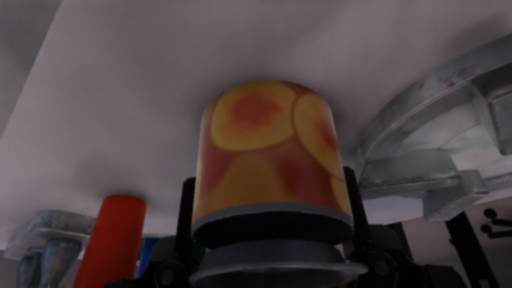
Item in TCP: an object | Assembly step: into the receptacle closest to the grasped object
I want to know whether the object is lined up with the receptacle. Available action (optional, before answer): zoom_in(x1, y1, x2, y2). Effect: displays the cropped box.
zoom_in(170, 28, 430, 288)
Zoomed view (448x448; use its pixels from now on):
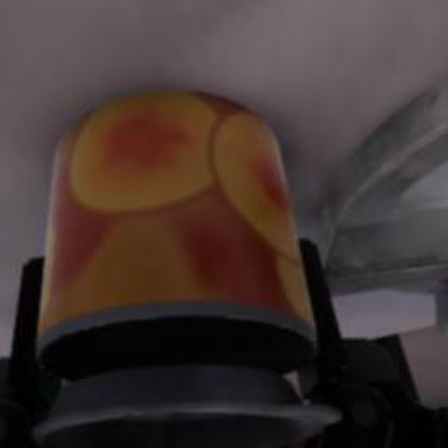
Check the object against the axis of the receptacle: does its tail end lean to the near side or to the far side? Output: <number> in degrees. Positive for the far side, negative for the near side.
-1
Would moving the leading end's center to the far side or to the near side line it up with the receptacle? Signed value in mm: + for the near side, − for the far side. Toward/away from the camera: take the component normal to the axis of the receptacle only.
12.0
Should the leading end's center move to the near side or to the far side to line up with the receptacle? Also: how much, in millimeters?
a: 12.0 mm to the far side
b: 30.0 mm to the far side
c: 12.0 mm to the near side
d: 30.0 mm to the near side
c
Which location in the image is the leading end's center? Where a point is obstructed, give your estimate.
[174, 396]
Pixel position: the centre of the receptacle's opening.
[176, 363]
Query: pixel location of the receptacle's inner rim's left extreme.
[43, 367]
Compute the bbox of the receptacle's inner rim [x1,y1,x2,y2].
[40, 316, 314, 391]
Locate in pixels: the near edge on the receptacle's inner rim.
[174, 316]
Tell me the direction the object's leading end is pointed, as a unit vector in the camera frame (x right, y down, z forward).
[-0.03, -0.82, 0.57]
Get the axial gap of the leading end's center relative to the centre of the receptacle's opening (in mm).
4.6 mm
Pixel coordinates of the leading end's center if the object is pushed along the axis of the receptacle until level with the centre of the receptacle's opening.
[173, 376]
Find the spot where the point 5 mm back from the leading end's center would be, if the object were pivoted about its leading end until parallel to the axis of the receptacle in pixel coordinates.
[175, 418]
